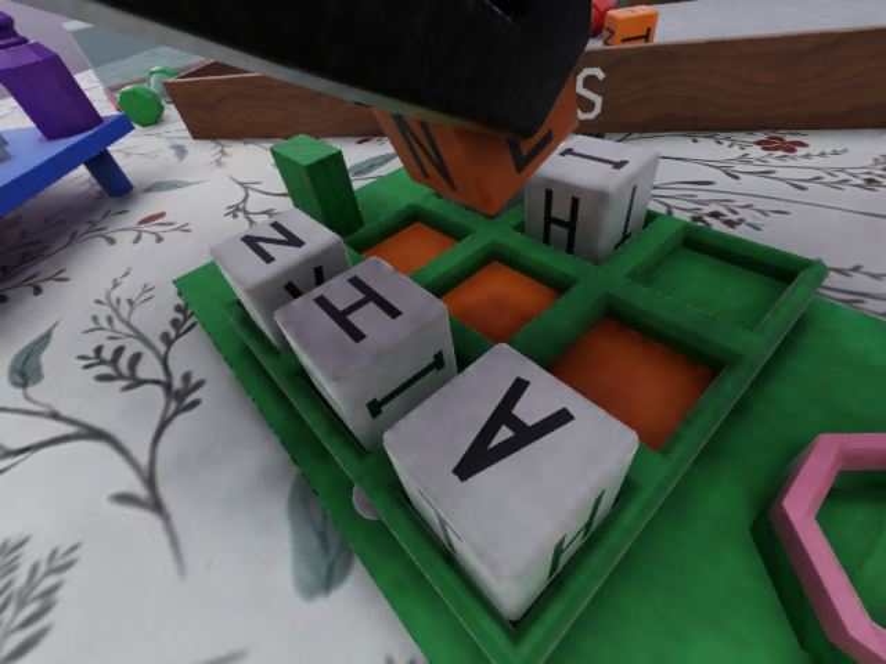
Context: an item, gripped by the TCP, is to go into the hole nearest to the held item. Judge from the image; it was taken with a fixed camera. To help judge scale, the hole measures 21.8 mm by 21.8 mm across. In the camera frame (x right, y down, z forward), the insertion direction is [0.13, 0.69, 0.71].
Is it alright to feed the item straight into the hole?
No. Tilt the item's tail end 14° right and 13° away from the camera, pivoting on its lower end. Then slide it straight in.
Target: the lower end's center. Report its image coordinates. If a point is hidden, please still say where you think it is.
[490, 156]
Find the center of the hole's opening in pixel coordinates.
[496, 285]
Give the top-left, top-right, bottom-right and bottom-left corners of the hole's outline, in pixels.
[416, 290], [493, 239], [580, 279], [499, 345]
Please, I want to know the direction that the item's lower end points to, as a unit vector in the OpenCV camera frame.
[0.38, 0.47, 0.80]
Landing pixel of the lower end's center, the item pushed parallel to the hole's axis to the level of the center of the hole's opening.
[497, 284]
